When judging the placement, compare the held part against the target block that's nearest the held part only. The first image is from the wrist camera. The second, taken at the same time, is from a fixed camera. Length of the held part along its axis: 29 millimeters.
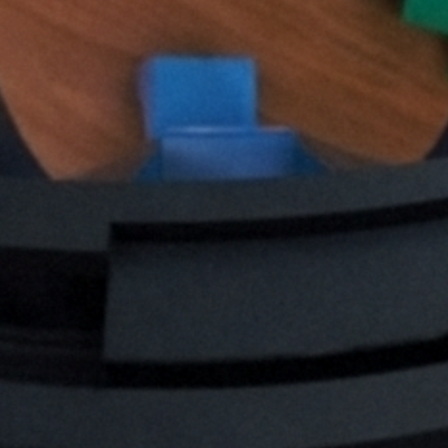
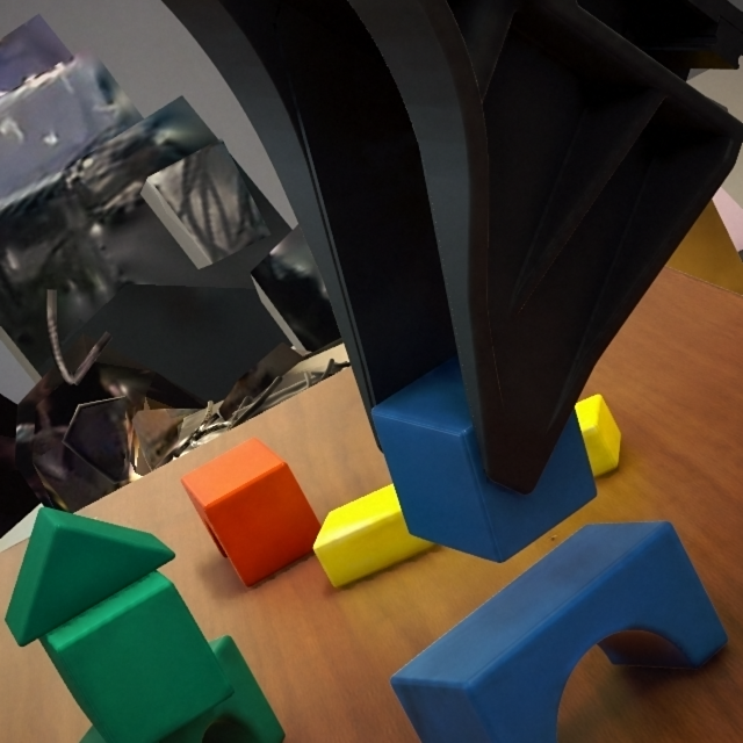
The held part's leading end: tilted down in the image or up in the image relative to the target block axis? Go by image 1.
up

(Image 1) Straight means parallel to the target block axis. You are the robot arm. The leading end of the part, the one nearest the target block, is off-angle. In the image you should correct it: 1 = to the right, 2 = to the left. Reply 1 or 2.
2

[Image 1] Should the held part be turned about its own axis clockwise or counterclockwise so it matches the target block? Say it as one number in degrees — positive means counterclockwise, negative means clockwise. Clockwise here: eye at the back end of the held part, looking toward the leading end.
0

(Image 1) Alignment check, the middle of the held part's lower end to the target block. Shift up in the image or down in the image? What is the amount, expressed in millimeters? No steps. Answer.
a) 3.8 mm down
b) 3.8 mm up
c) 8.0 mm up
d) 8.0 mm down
b

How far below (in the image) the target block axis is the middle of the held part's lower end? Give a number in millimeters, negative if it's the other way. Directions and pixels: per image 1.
3.8
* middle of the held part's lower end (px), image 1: (227, 182)
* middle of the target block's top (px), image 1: (206, 164)
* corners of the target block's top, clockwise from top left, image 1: (153, 55), (256, 57), (260, 267), (153, 273)
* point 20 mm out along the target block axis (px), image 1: (227, 168)
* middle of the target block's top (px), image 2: (529, 597)
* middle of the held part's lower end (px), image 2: (503, 516)
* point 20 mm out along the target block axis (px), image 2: (485, 512)
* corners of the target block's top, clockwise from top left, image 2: (384, 678), (585, 521), (672, 517), (465, 684)
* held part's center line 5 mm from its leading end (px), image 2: (497, 494)
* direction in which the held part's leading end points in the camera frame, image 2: [0.27, 0.88, 0.39]
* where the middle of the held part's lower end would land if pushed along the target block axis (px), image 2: (540, 587)
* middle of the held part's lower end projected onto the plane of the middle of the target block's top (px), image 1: (209, 178)
